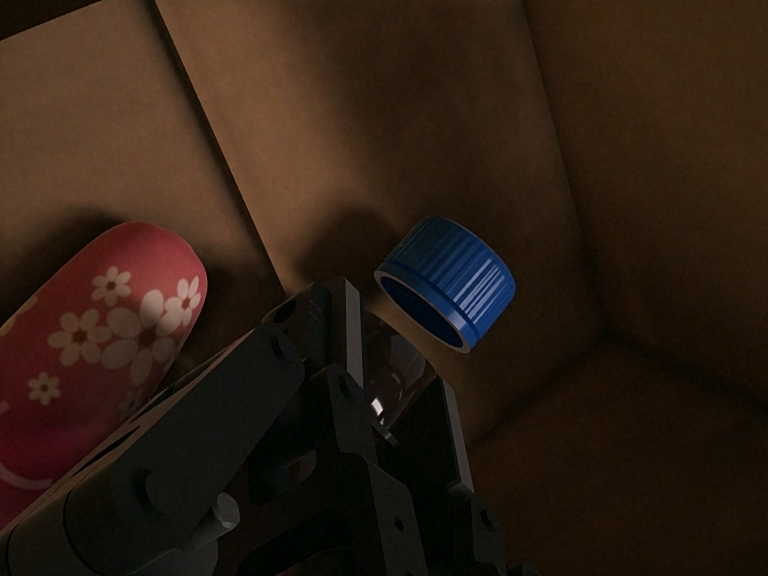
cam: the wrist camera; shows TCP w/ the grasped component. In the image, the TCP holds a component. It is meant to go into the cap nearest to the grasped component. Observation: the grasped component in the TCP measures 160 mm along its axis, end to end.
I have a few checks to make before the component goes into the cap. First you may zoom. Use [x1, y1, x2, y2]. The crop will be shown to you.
[330, 240, 500, 410]
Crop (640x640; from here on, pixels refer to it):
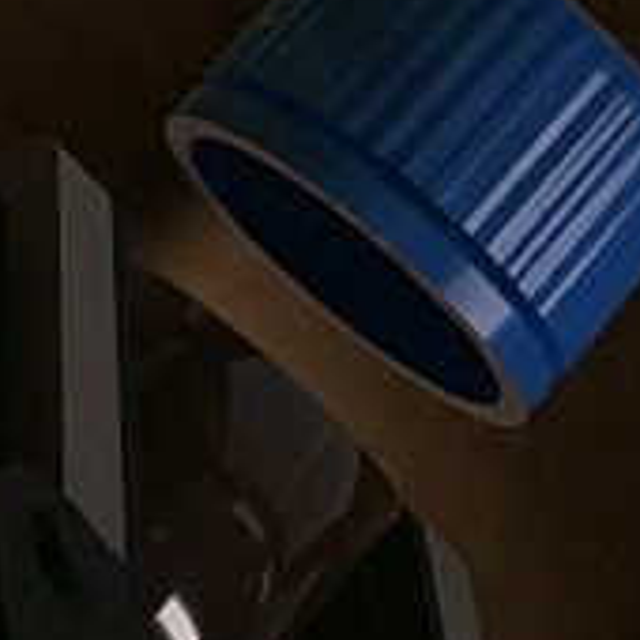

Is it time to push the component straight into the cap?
Yes. It's lined up and straight, so push it straight in.

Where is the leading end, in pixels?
(249, 383)

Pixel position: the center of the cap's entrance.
(343, 272)

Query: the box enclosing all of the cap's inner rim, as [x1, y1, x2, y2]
[191, 136, 502, 405]

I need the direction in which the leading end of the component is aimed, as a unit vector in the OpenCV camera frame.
[0.65, -0.74, 0.20]

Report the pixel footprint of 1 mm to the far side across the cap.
3.2

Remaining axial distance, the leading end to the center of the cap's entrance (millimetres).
9.5 mm

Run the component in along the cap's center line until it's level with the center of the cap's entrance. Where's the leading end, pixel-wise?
(344, 271)

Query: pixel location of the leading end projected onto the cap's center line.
(248, 384)
